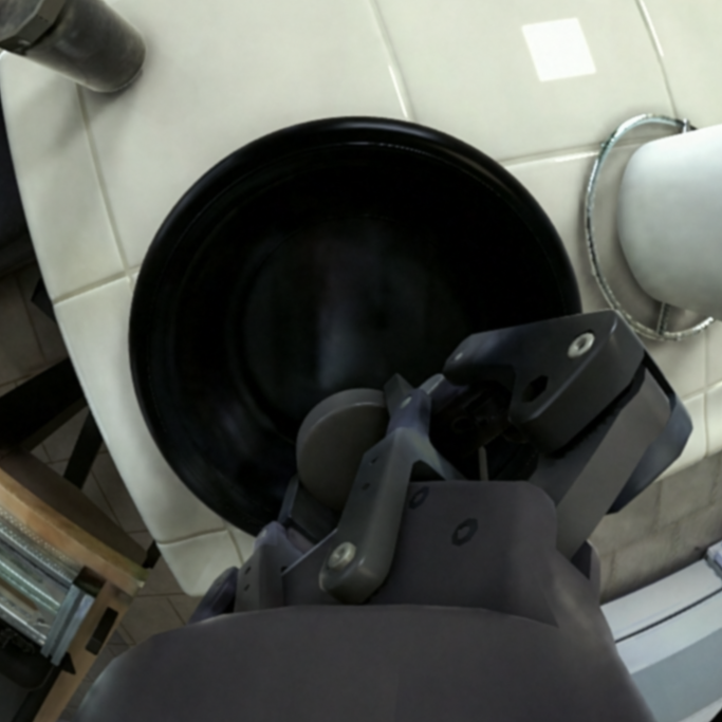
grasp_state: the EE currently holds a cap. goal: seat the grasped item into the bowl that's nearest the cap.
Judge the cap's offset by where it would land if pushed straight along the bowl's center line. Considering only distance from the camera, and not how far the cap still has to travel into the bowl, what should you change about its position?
Move it closer to the camera

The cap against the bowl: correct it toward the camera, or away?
toward the camera

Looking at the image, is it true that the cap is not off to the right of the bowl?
Yes

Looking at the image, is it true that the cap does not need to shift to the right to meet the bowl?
No

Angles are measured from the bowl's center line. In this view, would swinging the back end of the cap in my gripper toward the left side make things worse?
No

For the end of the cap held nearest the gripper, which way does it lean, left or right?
right
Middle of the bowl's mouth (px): [364, 373]
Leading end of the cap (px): [358, 445]
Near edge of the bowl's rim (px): [339, 153]
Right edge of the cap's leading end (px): [419, 435]
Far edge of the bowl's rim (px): [378, 542]
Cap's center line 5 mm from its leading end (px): [360, 452]
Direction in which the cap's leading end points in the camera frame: [-0.06, -0.27, 0.96]
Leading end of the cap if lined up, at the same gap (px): [365, 379]
